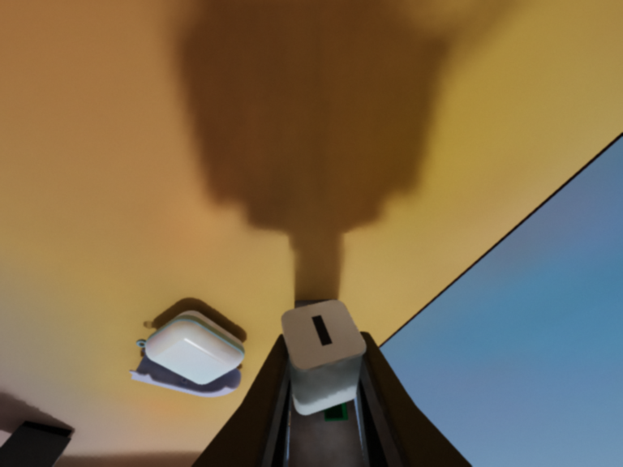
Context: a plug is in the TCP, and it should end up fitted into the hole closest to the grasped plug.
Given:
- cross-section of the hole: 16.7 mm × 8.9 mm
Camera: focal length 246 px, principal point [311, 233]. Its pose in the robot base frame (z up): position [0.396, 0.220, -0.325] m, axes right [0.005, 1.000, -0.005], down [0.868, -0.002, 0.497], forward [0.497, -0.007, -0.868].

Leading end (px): [319, 394]
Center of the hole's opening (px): [334, 396]
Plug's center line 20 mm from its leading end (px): [320, 368]
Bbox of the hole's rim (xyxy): [322, 377, 346, 418]
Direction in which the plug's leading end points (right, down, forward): [0.00, 0.86, 0.51]
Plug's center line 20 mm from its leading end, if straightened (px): [319, 368]
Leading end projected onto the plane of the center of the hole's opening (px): [319, 396]
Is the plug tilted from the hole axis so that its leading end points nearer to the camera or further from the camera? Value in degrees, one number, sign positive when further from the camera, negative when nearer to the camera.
0.6
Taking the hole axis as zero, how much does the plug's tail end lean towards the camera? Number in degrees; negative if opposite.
0.6
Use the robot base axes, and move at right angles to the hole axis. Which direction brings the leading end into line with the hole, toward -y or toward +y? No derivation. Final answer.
+y
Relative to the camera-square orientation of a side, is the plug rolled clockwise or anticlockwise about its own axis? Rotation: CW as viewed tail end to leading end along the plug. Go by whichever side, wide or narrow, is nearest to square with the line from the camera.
Anticlockwise
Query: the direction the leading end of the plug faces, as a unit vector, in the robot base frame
[1.00, -0.01, -0.01]
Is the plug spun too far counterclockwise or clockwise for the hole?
Counterclockwise
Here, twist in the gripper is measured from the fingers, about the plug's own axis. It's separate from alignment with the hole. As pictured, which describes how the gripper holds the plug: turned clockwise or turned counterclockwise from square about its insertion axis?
It's held turned counterclockwise from square.
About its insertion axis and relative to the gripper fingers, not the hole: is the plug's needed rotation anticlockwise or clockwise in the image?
clockwise
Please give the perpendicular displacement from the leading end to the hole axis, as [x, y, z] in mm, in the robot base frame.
[0.0, 6.6, 0.3]
